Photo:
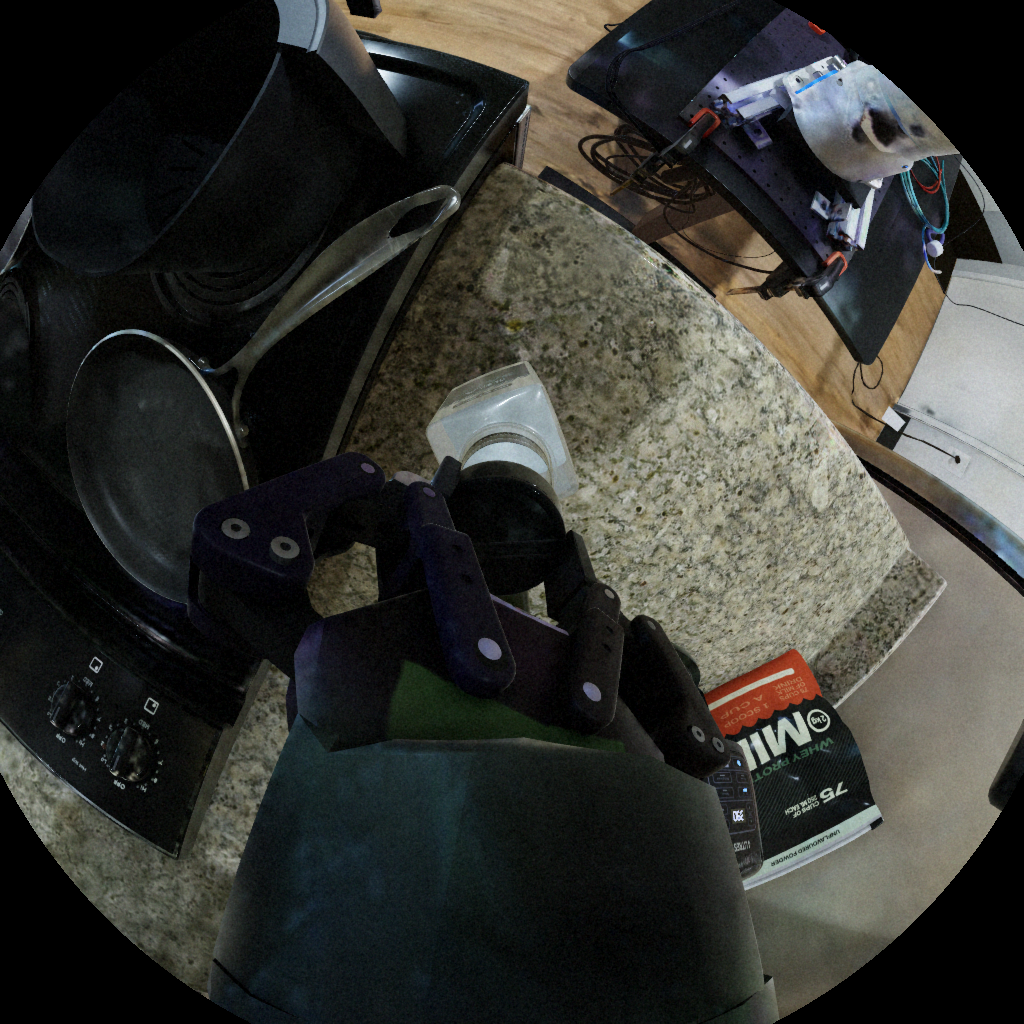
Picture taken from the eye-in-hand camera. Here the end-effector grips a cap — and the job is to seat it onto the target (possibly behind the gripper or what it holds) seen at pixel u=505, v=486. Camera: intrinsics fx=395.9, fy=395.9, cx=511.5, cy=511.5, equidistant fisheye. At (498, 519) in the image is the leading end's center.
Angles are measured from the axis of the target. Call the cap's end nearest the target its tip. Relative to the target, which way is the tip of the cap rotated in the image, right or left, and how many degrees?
Right, 3 degrees

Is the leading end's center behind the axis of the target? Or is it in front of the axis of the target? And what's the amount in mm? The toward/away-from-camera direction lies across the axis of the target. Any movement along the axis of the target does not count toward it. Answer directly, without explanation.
Behind, 2.7 mm

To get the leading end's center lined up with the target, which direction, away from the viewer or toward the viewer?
Toward
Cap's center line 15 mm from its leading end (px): (496, 537)
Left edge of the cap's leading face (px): (436, 518)
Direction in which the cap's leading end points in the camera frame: [0.02, -0.46, 0.89]
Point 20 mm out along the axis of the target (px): (505, 504)
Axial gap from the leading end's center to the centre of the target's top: 28.6 mm
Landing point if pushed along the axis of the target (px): (499, 491)
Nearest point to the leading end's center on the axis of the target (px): (506, 513)
